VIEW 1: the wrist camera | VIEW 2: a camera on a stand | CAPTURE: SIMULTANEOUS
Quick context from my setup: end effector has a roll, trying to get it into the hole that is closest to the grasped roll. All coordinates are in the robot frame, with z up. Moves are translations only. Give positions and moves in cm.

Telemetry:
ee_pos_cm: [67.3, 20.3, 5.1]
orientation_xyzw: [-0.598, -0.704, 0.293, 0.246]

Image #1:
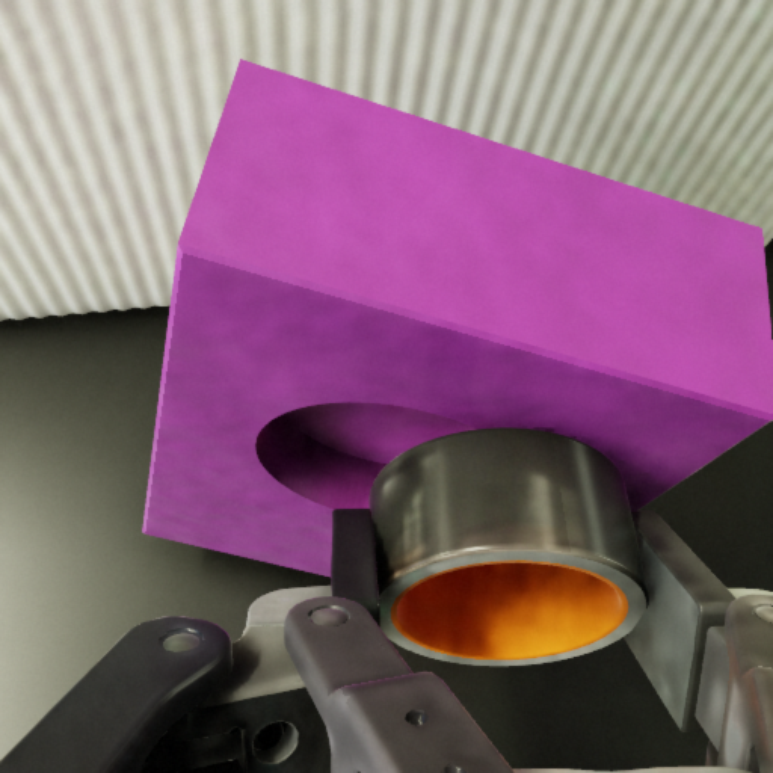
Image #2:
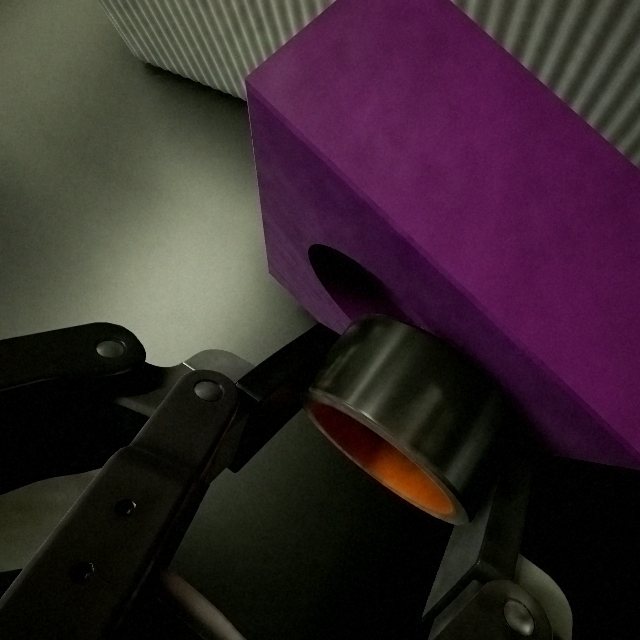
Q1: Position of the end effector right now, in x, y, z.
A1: [67.3, 20.3, 5.1]
